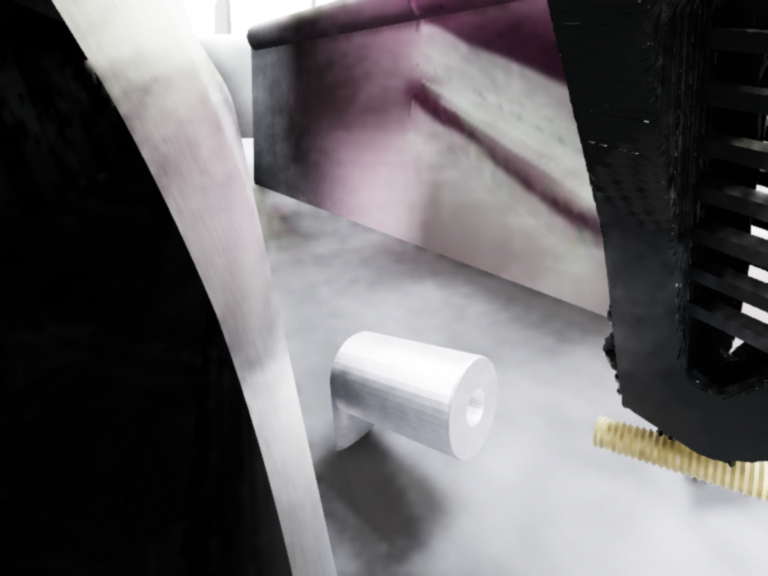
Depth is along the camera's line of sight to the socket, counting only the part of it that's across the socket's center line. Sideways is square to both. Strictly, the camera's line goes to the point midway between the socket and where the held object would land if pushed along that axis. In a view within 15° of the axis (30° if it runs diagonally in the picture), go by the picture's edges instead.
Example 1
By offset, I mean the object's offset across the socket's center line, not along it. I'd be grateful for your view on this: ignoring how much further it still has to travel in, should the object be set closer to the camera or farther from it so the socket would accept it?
closer
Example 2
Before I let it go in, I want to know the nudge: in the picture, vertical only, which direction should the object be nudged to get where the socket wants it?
Down
